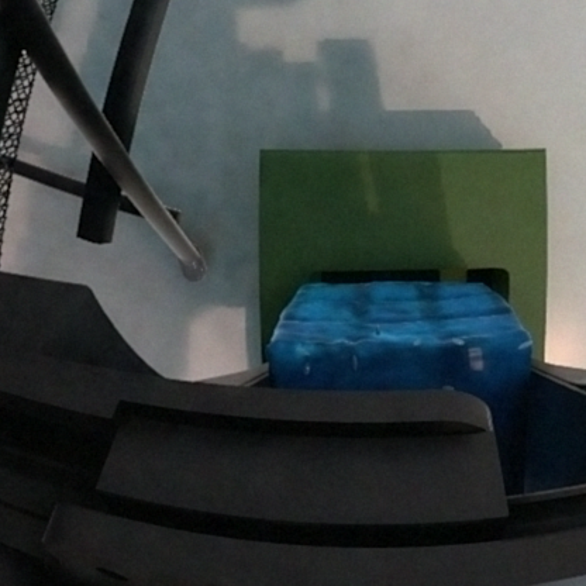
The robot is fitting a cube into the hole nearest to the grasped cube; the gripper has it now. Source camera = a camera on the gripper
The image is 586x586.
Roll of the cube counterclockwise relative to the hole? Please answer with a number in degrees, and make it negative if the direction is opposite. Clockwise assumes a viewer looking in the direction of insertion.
+1

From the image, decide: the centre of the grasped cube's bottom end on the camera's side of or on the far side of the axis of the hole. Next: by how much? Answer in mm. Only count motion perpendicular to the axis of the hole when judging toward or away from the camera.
0 mm

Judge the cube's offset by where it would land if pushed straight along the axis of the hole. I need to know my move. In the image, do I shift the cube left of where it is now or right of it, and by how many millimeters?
Right of it, 5 mm

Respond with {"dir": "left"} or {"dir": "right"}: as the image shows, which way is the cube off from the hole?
{"dir": "left"}

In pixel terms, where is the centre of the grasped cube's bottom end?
(395, 364)

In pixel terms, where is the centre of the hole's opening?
(409, 360)

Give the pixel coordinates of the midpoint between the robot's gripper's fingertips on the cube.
(393, 366)

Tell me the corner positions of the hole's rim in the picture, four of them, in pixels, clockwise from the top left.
(309, 268), (509, 266), (504, 436), (313, 439)

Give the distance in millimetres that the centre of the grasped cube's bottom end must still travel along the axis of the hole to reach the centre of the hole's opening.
3 mm

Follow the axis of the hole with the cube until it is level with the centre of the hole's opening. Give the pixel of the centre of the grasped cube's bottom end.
(394, 361)

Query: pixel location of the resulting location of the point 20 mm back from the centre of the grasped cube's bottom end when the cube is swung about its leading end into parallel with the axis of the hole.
(395, 385)
